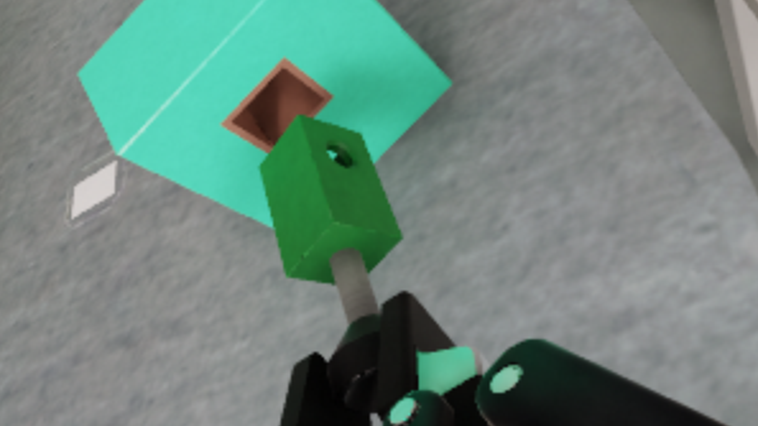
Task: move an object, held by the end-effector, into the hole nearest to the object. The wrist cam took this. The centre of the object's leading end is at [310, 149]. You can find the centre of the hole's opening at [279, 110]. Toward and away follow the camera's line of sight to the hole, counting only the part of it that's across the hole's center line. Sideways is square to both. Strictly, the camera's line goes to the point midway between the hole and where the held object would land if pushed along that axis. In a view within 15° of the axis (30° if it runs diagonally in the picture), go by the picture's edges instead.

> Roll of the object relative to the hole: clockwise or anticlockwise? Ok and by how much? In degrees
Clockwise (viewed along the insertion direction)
anticlockwise, 20 degrees
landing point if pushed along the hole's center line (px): [276, 106]

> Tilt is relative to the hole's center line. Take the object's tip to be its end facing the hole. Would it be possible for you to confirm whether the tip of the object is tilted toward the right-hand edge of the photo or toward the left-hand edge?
It is tilted toward the right-hand edge.

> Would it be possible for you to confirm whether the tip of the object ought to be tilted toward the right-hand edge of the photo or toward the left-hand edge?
It ought to be tilted toward the left-hand edge.

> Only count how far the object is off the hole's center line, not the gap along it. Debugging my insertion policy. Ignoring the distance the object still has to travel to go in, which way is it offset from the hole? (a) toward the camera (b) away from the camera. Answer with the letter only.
a

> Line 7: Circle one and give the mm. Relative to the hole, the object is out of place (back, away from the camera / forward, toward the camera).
Forward, toward the camera, 2 mm
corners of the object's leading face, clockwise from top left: [298, 112], [361, 132], [320, 182], [258, 166]
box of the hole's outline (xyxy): [230, 66, 324, 149]
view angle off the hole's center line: 46 degrees
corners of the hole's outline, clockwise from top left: [283, 66], [324, 98], [275, 149], [230, 122]
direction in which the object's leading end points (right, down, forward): [-0.25, -0.67, 0.70]
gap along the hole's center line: 21 mm

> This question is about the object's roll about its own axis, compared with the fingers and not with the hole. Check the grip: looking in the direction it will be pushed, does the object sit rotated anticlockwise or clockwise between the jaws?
It sits rotated anticlockwise between the jaws.
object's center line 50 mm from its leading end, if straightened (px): [408, 276]
